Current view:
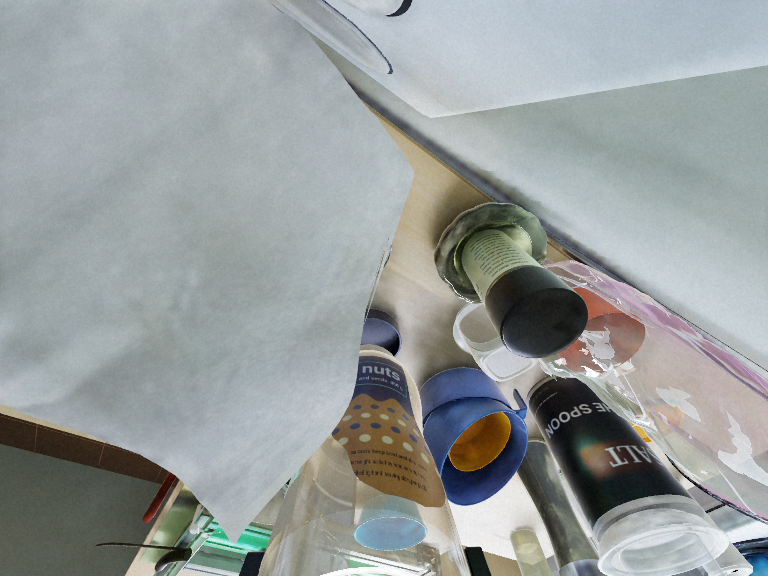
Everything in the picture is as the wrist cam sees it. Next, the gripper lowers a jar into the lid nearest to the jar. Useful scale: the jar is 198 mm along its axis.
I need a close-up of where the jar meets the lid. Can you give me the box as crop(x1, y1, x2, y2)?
crop(180, 226, 530, 576)
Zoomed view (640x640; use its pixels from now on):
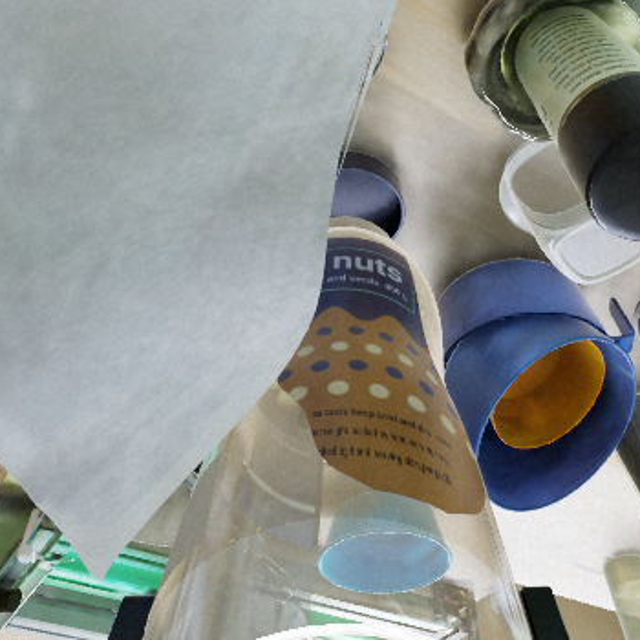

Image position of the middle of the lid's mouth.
(347, 215)

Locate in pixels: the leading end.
(344, 270)

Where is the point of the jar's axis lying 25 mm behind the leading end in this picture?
(343, 293)

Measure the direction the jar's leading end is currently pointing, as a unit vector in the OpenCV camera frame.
[-0.04, -0.15, 0.99]

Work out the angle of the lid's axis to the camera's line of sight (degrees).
40

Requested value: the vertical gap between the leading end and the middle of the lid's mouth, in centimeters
2.65

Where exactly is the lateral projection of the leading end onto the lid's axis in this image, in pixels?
(345, 248)

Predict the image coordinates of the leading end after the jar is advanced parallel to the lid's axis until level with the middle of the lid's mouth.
(345, 236)

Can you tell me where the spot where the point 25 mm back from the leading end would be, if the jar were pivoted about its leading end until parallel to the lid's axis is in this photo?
(343, 308)

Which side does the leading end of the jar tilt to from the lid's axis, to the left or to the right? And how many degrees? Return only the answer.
0°

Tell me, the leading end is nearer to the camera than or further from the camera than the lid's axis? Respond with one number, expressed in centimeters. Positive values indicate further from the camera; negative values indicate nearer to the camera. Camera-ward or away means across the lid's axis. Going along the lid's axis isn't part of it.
1.57

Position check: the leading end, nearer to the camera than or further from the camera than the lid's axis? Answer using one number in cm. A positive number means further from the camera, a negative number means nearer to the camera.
1.57

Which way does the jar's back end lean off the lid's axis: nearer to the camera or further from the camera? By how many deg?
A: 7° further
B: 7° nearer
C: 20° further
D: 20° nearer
D
